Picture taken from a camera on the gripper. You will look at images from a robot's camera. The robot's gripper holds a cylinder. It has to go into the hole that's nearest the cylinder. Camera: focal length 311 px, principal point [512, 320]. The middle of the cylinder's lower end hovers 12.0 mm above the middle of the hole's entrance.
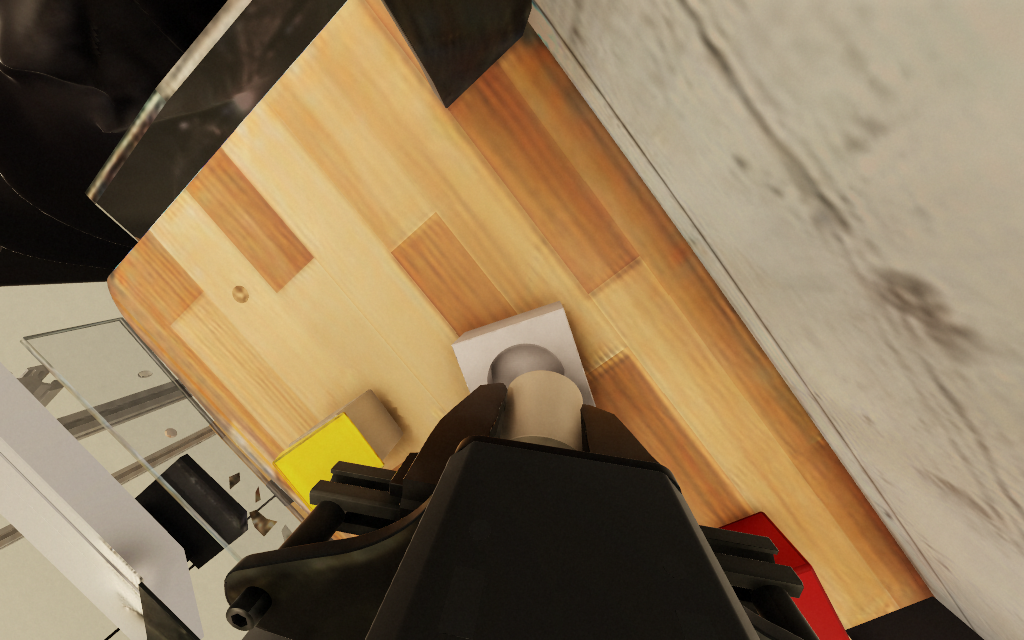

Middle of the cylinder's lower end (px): [543, 400]
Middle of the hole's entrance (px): [526, 382]
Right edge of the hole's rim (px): [566, 384]
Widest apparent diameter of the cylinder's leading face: 77 px
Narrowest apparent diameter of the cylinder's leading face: 57 px
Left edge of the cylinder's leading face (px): [505, 396]
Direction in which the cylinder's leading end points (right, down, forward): [0.14, -0.47, 0.87]
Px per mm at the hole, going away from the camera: 2.3
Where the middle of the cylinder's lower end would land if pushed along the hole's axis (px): [543, 387]
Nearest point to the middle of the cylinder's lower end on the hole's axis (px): [525, 394]

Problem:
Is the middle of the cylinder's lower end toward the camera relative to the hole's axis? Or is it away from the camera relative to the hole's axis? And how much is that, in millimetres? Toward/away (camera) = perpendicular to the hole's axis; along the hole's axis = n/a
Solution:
Away, 2 mm

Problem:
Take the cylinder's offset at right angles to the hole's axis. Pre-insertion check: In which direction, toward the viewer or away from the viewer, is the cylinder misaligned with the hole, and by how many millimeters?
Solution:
Away from the viewer, 2 mm

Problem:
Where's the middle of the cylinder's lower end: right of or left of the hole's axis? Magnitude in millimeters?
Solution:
Right, 7 mm

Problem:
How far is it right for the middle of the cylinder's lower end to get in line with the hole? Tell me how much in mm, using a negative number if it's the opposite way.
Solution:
-7

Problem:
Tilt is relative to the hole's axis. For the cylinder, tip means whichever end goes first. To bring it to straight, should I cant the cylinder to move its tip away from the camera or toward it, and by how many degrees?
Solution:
Tip away from the camera, 18°

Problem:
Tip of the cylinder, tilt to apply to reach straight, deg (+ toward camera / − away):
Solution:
-18°
